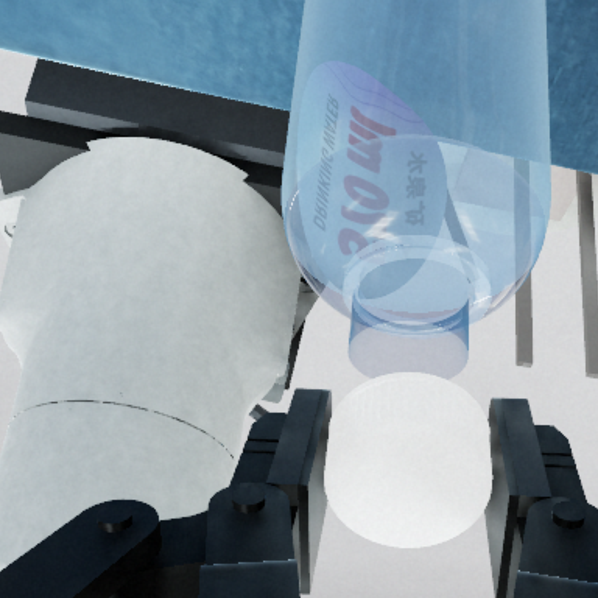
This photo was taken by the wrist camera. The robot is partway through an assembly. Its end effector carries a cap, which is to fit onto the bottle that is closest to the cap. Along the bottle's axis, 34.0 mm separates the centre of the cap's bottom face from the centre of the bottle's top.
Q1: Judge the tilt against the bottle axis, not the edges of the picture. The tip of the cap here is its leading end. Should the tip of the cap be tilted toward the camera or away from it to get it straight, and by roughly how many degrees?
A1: Toward the camera, 26°
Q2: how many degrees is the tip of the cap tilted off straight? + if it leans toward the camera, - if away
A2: -26°
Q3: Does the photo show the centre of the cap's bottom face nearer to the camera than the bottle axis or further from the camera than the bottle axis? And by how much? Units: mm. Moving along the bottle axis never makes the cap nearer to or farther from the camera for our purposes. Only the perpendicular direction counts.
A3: 0 mm
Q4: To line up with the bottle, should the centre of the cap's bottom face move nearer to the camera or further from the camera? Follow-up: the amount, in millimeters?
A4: 0 mm
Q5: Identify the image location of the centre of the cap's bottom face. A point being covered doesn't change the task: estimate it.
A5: (408, 441)
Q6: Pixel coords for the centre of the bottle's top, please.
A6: (416, 297)
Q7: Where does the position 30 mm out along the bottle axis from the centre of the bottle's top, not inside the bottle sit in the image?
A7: (410, 422)
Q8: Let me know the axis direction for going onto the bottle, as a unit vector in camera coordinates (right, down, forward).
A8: [0.05, -0.91, 0.42]
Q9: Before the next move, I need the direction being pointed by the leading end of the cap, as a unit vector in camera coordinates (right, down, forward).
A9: [0.03, -0.63, 0.78]
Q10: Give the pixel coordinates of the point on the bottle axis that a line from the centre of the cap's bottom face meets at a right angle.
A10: (410, 440)
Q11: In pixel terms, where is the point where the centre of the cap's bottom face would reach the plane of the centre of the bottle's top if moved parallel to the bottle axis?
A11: (415, 298)
